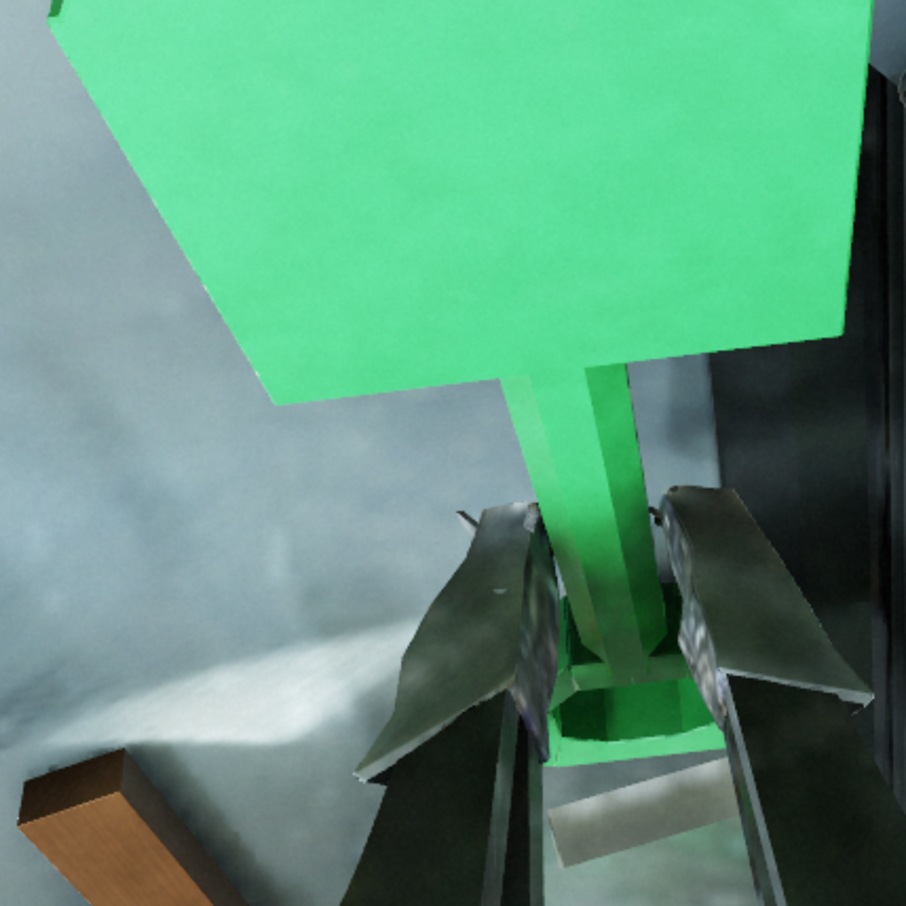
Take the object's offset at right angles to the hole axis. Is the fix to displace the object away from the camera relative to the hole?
No

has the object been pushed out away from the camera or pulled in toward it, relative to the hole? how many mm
pushed out away from the camera, 1.8 mm

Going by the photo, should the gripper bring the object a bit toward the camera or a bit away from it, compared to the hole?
A bit toward the camera, 1.8 mm.

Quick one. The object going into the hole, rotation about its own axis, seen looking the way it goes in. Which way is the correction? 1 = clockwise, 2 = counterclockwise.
2

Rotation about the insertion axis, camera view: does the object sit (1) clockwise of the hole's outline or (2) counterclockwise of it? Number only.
1

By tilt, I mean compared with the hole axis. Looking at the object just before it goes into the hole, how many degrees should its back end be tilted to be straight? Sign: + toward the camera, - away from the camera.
-19°
